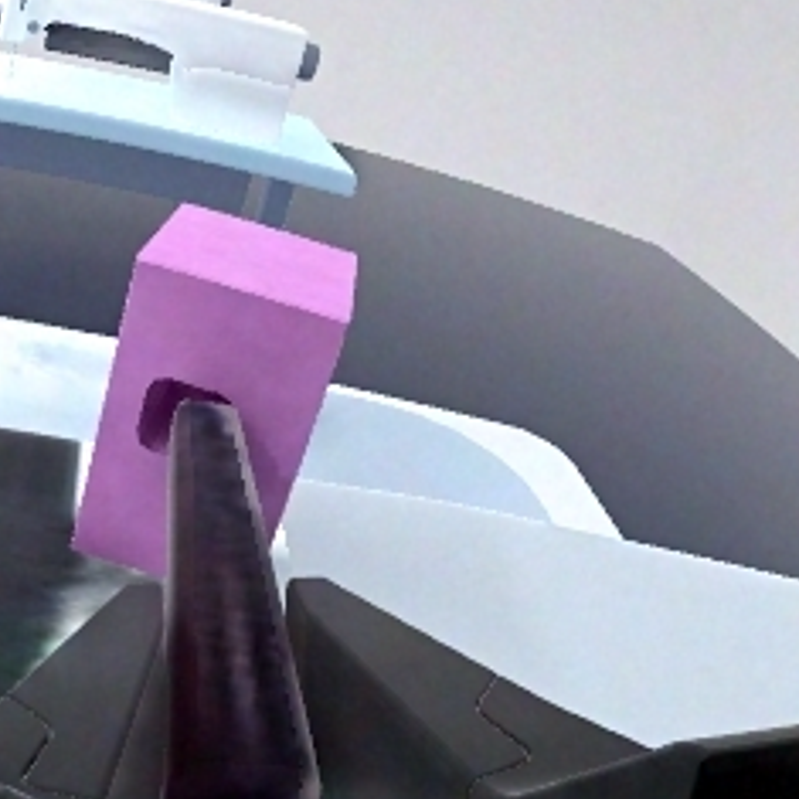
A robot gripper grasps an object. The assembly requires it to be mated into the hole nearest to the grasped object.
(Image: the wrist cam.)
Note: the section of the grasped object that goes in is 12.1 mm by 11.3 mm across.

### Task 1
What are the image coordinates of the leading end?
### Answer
(203, 427)
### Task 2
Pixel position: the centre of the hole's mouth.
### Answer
(184, 423)
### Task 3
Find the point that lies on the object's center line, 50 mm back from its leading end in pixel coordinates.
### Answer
(220, 599)
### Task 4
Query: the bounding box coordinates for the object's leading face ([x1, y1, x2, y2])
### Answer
[168, 395, 238, 458]
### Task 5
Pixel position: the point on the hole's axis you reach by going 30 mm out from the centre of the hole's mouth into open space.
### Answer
(145, 509)
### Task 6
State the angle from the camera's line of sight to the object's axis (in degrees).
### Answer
25°
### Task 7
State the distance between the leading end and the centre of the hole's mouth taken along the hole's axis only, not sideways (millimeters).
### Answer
2.9 mm
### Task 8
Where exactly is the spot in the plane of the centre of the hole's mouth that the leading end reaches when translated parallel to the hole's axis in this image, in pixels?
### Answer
(206, 419)
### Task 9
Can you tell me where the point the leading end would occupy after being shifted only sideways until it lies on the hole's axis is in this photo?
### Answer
(181, 430)
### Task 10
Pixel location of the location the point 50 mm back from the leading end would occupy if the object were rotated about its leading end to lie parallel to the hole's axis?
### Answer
(133, 597)
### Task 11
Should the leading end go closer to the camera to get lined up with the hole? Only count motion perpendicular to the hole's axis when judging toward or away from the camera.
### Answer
No
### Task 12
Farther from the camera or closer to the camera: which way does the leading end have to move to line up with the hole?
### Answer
Farther
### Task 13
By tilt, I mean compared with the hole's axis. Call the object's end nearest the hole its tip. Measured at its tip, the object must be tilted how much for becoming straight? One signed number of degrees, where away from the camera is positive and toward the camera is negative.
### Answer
-5°
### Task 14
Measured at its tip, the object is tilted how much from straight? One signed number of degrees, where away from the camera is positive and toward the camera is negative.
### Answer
+5°
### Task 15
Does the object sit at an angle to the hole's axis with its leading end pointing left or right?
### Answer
Left
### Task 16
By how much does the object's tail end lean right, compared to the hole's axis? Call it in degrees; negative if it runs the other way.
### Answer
11
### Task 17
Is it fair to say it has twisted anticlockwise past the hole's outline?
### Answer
Yes
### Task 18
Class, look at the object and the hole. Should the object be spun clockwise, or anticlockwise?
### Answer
clockwise
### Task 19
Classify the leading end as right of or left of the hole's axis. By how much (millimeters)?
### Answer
Right, 3.2 mm
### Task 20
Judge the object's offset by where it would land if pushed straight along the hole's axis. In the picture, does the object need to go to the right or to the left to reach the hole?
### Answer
It needs to go to the left.
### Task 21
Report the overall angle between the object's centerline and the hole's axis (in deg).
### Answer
12°
